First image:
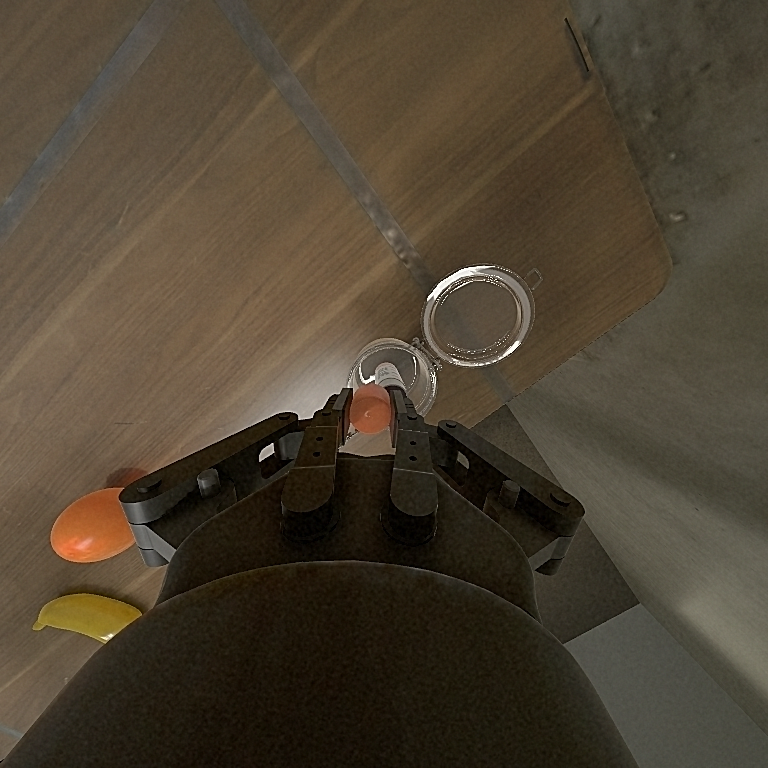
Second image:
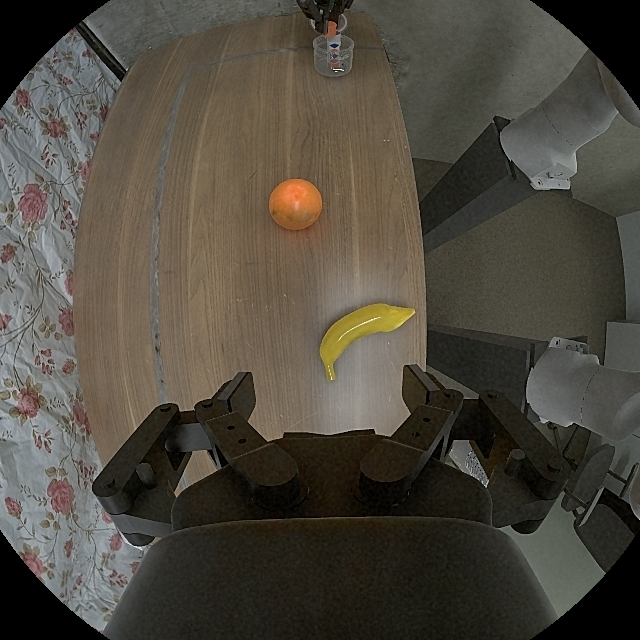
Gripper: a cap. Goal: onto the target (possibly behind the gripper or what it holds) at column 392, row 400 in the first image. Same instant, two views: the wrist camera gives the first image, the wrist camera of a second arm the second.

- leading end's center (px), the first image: (371,400)
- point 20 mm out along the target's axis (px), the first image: (394,409)
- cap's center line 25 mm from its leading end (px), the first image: (370,416)
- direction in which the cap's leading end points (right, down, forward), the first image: [-0.02, -0.32, 0.95]
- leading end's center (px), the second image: (328,33)
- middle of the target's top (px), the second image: (333,32)
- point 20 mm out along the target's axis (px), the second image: (334,25)
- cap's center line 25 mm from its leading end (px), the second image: (329,23)
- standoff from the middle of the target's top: 0.0053 m
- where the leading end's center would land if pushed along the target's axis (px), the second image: (328,35)
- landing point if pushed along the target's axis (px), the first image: (371,398)

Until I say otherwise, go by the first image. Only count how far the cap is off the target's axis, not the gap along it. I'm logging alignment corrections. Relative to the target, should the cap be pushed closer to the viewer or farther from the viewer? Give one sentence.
It should be pushed farther from the viewer.

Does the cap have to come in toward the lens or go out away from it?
out

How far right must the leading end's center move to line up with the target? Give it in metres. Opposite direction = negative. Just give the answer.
+0.0156
